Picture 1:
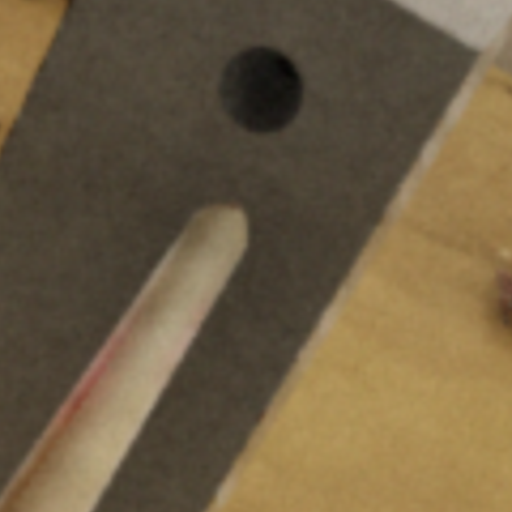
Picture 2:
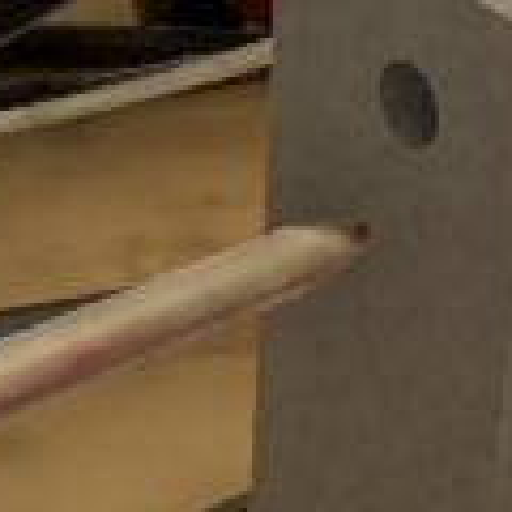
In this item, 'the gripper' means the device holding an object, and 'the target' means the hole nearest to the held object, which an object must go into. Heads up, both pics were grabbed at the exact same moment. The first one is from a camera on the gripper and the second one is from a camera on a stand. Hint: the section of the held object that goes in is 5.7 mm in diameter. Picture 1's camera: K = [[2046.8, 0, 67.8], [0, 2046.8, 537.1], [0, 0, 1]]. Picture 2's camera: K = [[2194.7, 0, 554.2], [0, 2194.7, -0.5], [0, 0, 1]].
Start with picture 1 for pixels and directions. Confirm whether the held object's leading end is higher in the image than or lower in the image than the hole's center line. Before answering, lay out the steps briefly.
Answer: Leading end at (233, 209), hole at (260, 90)
Gap along the axis ≈ 7.9 mm
Pushed straight in, it lands at (256, 186)
Its miss has a component of 96.2 px toward the bottom of the picture
Scale that way ≈ 10.0 px/mm
Offset = 96.2 / 10.0 = 9.6 mm
Answer: lower
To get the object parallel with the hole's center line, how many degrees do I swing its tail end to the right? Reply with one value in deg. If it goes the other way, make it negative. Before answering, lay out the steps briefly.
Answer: Leading end at (233, 209)
50 mm back along its center line: (108, 408)
If it were straight, that would be at (44, 402)
The difference has a component of 63.3 px to the right
At about 12.6 px/mm, that's 63.3 / 12.6 = 5.0 mm
Its tail end leans asin(5.0 / 50) = 6° that way, so its leading end points to the left
Answer: -6
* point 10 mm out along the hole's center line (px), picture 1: (230, 116)
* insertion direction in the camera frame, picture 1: [0.35, -0.42, 0.83]
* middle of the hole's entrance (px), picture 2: (408, 104)
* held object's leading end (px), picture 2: (363, 232)
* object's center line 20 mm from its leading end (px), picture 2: (187, 305)
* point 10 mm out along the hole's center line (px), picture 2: (320, 134)
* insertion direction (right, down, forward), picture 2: [0.73, -0.23, 0.64]
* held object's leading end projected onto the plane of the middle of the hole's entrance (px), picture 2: (430, 206)
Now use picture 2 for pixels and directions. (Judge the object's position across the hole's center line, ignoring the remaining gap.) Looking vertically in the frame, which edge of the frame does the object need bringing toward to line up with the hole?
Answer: The top edge
